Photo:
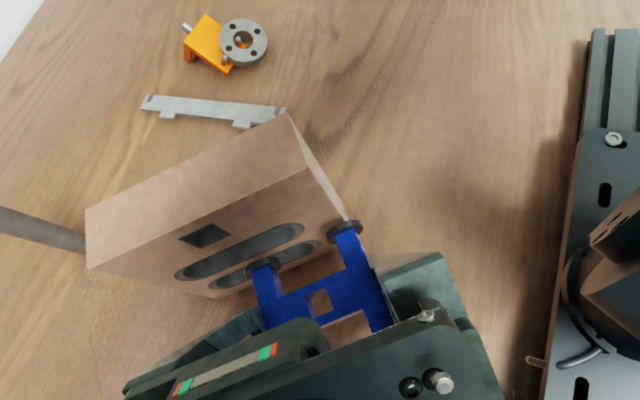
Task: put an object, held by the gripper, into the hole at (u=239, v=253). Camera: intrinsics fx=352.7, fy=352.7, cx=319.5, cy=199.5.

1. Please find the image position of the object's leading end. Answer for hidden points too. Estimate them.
(302, 247)
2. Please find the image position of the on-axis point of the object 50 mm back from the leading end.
(332, 333)
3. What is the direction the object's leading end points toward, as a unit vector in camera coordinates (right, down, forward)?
[-0.33, -0.84, 0.43]
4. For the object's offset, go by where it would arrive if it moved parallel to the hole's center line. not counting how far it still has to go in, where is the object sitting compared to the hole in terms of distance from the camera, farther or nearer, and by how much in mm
nearer, 19.9 mm
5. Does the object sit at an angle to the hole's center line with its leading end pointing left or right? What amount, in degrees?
left, 1 deg
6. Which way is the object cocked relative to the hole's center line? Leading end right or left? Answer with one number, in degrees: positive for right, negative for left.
-1
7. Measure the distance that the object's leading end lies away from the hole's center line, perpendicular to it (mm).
41.6 mm
